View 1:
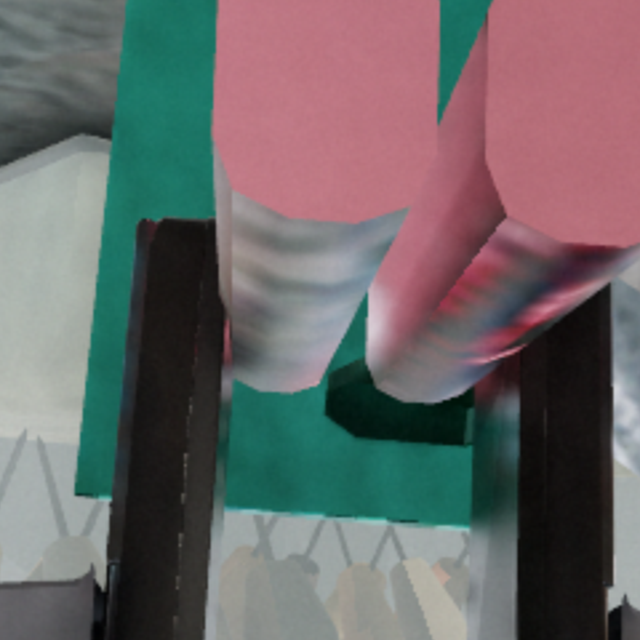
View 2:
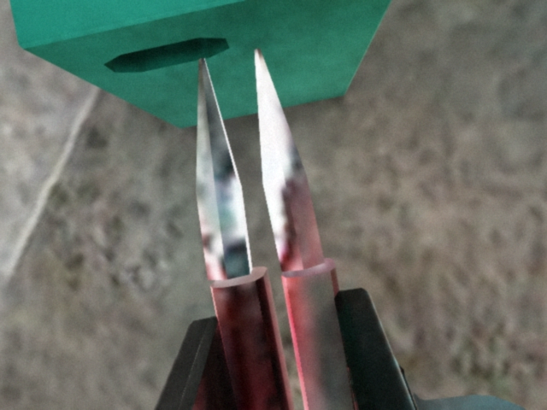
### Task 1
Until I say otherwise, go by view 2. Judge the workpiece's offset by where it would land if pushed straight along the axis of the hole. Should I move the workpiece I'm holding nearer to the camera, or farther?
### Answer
I should move it nearer.
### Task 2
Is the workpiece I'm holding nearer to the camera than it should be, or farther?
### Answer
It's farther than it should be.
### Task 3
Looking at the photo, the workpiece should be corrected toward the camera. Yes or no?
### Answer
Yes
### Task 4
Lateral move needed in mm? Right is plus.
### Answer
-11.0 mm
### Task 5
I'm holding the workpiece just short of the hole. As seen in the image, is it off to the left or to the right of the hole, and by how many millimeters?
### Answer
To the right, 11.0 mm
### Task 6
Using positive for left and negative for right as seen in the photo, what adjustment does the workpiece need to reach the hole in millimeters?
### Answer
+11.0 mm
